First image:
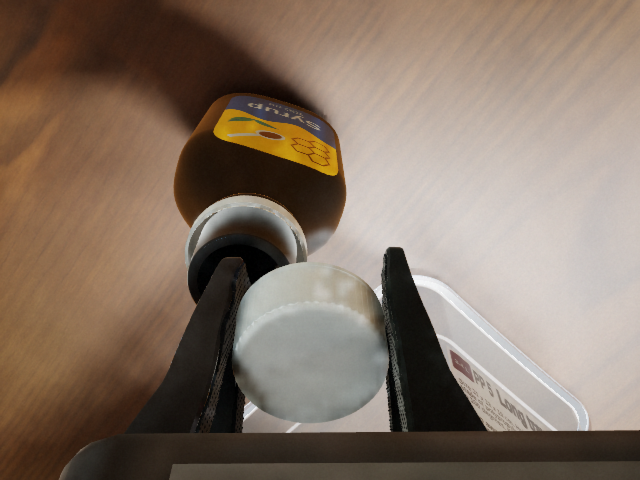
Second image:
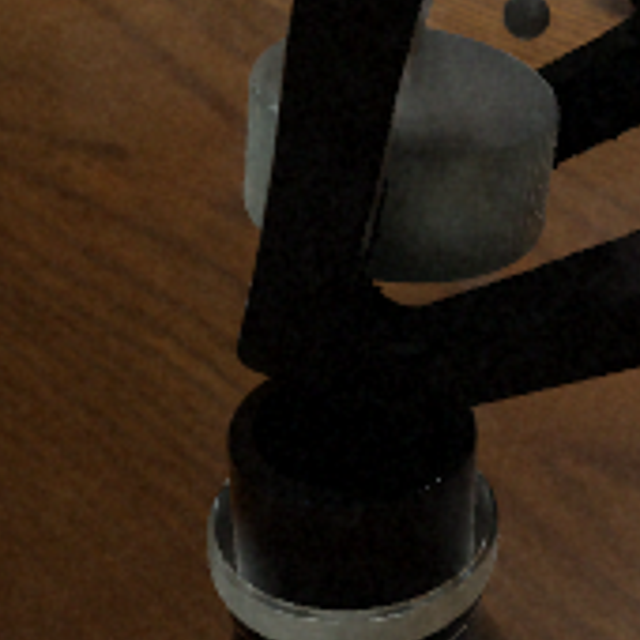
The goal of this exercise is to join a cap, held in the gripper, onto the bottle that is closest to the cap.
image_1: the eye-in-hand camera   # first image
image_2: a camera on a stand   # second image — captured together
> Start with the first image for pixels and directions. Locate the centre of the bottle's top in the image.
(240, 283)

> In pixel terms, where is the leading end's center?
(310, 324)

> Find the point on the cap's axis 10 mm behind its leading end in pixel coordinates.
(310, 355)

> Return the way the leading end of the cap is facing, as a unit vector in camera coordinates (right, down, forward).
[-0.02, -0.49, 0.87]

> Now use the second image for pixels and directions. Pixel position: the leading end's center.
(398, 202)

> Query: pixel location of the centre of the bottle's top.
(354, 424)

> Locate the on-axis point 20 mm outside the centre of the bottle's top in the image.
(350, 256)

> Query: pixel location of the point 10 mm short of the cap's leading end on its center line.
(406, 116)

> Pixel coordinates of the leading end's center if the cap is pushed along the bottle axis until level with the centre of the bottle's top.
(398, 334)

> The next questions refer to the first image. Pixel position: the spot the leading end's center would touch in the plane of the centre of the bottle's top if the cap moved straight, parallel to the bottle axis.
(311, 285)

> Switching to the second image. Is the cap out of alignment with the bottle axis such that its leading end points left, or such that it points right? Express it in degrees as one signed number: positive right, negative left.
-4

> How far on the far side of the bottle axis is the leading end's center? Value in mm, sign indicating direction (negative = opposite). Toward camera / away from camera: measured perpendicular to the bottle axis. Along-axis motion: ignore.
15.5

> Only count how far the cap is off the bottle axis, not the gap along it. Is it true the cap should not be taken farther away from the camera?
Yes

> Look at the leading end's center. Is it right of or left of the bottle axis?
Right

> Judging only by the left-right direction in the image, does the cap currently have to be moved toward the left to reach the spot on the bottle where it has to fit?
Yes

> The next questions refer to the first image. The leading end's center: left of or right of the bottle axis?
Right

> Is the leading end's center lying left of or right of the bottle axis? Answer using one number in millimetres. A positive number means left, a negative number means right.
-16.1
